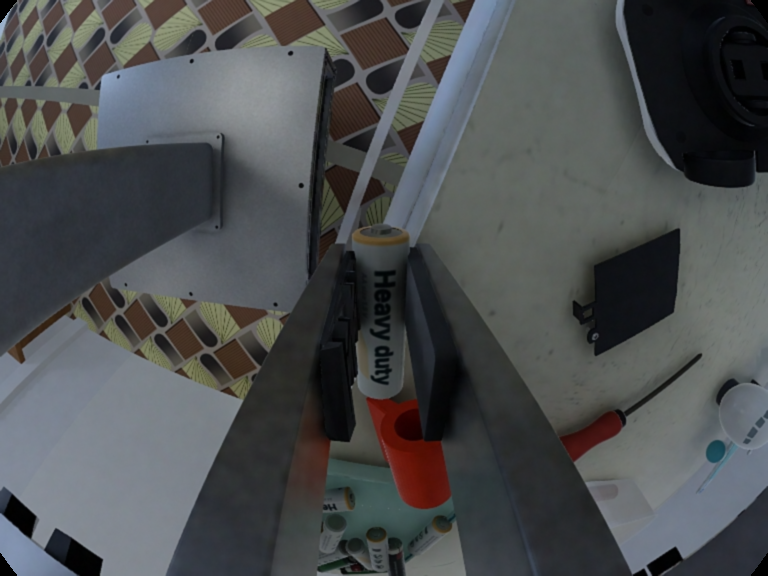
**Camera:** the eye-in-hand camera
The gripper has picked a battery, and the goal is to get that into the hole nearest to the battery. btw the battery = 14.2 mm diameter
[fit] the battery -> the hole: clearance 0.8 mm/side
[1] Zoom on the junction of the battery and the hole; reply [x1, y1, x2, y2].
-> [250, 250, 520, 520]
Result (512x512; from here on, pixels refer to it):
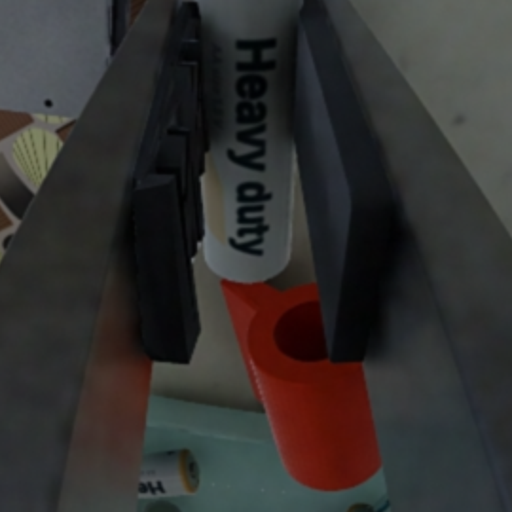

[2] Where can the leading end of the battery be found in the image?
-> (247, 256)

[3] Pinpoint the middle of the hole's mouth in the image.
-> (314, 329)

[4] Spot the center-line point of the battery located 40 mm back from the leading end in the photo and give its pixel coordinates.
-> (248, 30)

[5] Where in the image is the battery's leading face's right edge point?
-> (289, 253)

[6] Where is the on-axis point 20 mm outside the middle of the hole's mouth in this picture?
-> (300, 254)

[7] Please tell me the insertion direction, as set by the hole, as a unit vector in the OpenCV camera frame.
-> [0.17, 0.90, 0.40]

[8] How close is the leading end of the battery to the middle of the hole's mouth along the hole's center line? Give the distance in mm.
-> 22.5 mm

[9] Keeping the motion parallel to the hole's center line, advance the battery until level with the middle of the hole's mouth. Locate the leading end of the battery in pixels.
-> (268, 342)

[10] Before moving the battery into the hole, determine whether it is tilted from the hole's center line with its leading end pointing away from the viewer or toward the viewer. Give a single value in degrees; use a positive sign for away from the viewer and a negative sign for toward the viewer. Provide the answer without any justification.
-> 2

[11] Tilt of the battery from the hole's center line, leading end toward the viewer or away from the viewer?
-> Away

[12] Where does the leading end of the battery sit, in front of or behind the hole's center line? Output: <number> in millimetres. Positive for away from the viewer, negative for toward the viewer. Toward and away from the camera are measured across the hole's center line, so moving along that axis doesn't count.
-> -0.6
